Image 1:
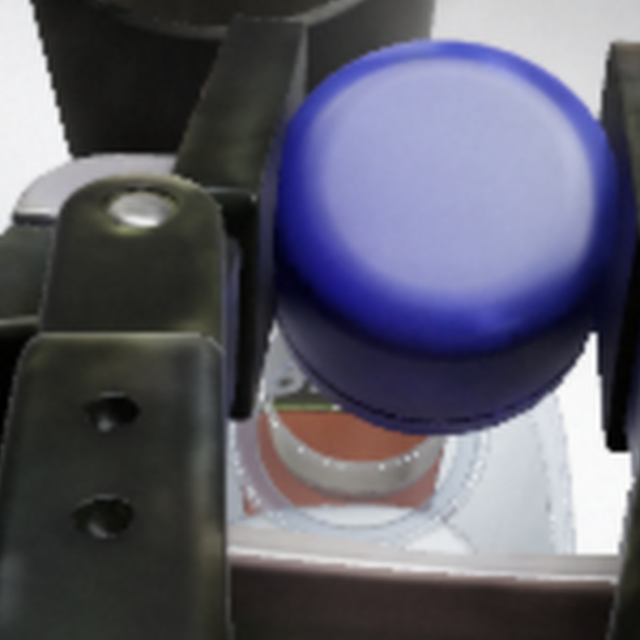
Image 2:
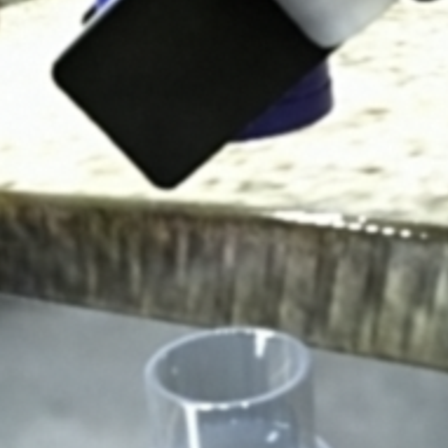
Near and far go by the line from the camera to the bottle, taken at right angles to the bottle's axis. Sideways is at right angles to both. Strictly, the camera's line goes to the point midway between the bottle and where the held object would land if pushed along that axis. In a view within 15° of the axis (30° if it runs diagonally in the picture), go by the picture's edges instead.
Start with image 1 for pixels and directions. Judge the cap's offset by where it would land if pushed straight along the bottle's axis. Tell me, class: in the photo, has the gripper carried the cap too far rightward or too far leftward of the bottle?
It has carried it too far rightward.

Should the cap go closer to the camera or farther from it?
Farther
